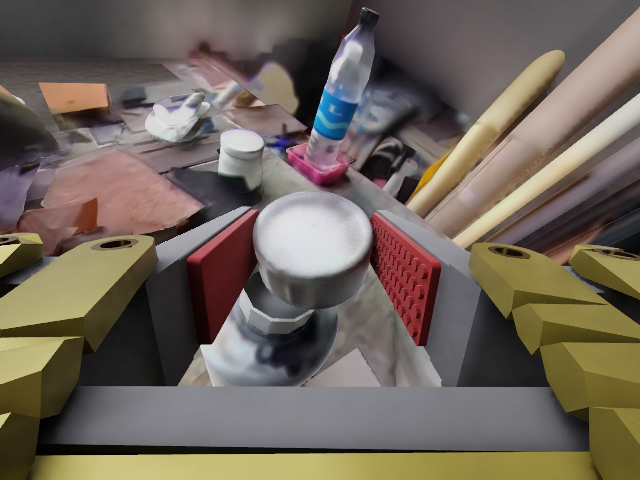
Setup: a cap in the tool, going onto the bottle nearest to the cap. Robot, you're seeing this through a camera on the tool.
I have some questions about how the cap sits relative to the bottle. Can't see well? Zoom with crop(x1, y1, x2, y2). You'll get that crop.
crop(180, 180, 400, 400)
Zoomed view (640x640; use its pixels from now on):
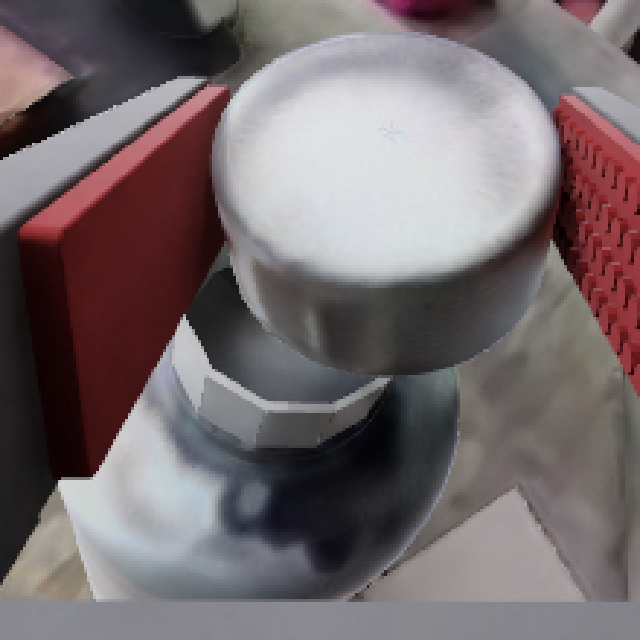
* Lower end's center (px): x=389, y=233
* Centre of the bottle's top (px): x=301, y=297
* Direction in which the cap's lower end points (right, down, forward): [-0.03, 0.65, 0.76]
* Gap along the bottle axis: 2.36 cm
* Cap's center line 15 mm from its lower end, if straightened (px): x=419, y=172
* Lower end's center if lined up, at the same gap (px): x=329, y=221
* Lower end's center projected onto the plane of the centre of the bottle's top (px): x=353, y=306
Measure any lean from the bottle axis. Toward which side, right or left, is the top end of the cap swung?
left
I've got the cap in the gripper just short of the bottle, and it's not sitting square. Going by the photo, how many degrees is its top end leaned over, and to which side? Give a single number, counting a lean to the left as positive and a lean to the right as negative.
15°
